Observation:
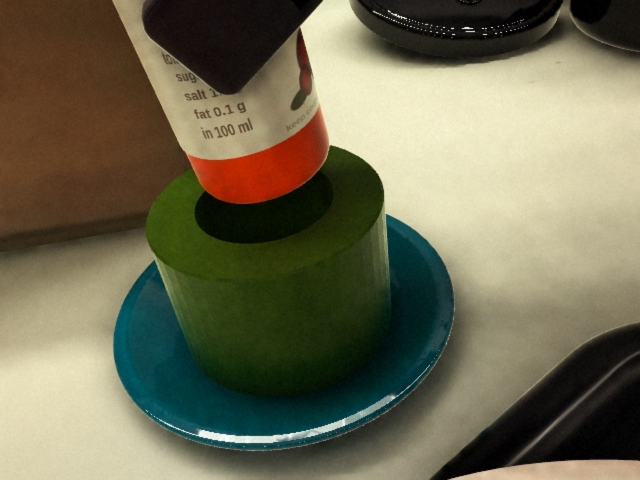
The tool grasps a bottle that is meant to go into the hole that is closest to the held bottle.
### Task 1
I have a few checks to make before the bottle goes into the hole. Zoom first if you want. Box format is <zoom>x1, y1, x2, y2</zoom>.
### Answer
<zoom>110, 10, 430, 330</zoom>
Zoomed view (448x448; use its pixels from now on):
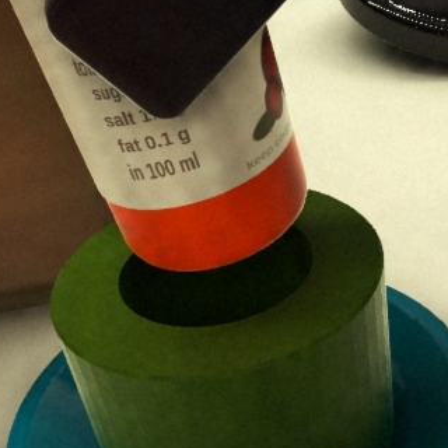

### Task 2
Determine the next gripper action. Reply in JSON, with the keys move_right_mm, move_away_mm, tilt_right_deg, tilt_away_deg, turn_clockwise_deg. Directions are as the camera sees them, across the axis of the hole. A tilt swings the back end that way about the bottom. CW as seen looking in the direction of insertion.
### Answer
{"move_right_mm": -2.4, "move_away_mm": -0.8, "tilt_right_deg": 7, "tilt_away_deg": 1, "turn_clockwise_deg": 0}

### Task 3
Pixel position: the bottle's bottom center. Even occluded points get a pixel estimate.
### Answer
(219, 219)

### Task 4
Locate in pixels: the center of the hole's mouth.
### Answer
(215, 265)

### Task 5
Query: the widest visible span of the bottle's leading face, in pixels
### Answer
178 px

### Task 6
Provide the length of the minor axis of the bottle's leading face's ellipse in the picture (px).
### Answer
95 px

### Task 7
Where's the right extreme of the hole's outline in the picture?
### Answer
(311, 245)

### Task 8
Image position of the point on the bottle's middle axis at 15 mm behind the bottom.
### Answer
(192, 146)

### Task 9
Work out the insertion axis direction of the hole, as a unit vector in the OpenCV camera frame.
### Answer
[0.12, 0.78, 0.62]

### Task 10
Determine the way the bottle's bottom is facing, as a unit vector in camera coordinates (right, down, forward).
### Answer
[0.24, 0.73, 0.64]

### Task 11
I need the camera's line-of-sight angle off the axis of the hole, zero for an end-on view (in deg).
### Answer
57 degrees

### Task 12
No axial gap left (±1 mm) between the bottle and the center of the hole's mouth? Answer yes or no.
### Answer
no

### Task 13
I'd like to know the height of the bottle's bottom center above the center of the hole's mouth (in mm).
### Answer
8.7 mm

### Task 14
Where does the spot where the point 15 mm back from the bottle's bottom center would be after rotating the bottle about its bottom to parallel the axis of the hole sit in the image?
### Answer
(203, 142)

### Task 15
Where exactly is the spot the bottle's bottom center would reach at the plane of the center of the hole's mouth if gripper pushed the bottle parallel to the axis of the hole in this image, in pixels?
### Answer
(227, 260)

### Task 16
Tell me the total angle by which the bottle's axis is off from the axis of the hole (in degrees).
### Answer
7 degrees
